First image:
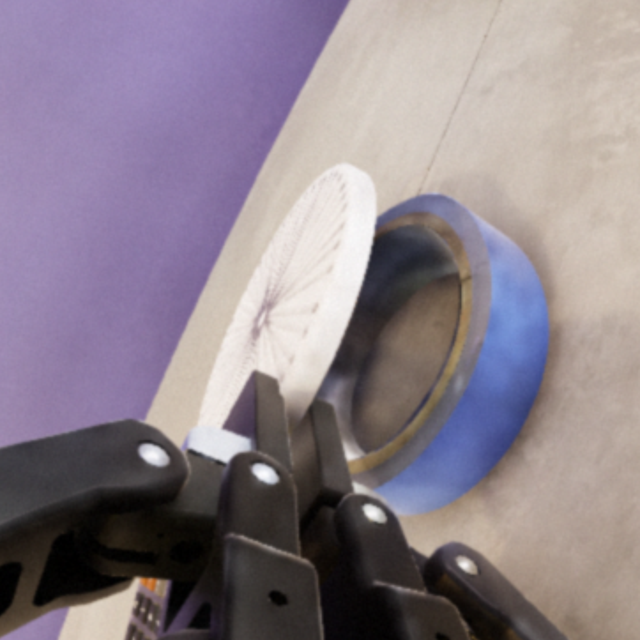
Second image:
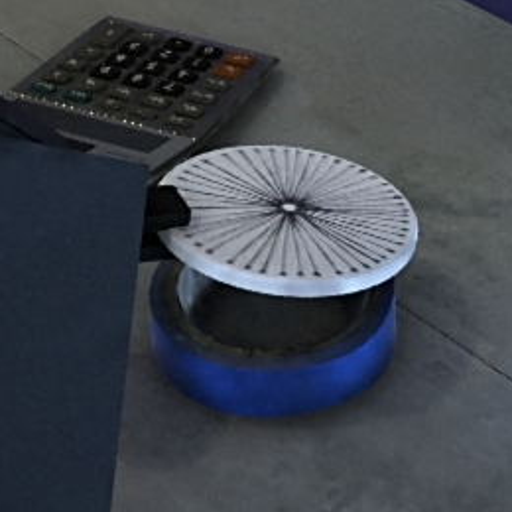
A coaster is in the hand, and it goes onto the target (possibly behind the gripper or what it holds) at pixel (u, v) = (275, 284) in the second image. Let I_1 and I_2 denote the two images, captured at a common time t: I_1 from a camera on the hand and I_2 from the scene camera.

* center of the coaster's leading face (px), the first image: x=285, y=329
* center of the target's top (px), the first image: x=366, y=336
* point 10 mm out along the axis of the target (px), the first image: x=339, y=323
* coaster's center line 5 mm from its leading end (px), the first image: x=270, y=323
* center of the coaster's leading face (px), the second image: x=286, y=223
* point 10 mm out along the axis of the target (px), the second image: x=275, y=265
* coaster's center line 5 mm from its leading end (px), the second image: x=288, y=213
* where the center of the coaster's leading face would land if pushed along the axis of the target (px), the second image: x=286, y=259
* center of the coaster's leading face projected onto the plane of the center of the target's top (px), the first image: x=334, y=352
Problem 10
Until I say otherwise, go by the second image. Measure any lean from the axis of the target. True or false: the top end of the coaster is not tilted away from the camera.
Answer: False
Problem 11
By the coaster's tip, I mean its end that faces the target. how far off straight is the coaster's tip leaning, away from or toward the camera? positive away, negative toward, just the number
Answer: -7°
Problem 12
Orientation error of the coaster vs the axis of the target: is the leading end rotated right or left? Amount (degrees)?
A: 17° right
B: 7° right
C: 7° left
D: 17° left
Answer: C
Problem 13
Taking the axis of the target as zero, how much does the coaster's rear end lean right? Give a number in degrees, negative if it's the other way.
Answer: +7
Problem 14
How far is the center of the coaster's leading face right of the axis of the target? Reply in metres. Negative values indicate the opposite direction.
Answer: +0.0043
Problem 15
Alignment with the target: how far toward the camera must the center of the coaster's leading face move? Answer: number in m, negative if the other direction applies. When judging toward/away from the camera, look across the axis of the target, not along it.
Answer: +0.0150
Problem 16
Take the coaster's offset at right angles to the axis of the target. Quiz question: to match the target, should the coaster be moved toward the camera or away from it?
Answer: Toward it
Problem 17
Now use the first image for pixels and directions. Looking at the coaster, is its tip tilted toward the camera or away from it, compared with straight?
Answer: toward
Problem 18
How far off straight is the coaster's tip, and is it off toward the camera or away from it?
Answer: 10°, toward the camera
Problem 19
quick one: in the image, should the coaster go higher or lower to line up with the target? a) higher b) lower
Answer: a
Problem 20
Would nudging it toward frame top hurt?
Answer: No
